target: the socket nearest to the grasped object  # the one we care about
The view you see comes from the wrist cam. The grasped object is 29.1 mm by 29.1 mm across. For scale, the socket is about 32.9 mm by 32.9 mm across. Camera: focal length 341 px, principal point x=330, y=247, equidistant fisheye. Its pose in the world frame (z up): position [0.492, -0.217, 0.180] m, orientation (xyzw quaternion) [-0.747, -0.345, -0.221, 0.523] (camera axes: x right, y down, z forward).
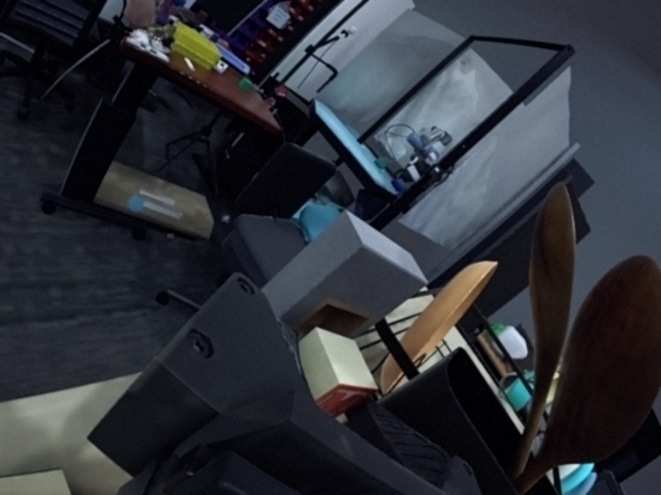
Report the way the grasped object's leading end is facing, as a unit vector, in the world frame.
[-0.73, 0.68, -0.09]
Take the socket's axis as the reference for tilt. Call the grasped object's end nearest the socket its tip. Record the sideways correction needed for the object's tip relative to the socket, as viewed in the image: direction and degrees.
Right, 4°
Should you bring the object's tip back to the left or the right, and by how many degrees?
The right, 4°
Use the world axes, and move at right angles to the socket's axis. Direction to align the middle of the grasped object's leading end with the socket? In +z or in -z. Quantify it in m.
0.0068 m +z
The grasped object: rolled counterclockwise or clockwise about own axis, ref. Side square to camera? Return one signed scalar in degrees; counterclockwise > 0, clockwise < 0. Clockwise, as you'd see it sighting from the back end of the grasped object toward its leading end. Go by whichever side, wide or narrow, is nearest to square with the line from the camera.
33
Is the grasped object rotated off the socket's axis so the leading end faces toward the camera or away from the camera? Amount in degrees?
3 degrees away
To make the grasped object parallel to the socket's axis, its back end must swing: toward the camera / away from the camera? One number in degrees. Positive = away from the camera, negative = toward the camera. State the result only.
3
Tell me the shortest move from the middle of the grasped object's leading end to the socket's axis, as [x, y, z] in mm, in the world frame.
[3.7, 3.9, 6.8]
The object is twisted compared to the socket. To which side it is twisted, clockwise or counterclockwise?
Clockwise
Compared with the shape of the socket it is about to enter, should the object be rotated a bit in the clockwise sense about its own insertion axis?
No
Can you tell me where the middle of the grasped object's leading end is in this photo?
x=314, y=350
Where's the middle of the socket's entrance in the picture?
x=326, y=329
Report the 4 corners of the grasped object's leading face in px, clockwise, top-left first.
x=272, y=360, x=315, y=325, x=353, y=338, x=313, y=369
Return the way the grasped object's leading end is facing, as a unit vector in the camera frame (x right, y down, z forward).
[-0.35, -0.63, 0.69]
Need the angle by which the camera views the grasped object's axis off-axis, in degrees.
61
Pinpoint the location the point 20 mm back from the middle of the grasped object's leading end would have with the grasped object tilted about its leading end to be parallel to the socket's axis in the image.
x=326, y=387
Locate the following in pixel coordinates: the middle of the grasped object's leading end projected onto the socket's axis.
x=331, y=344
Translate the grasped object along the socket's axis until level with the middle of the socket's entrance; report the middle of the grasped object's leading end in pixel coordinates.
x=309, y=335
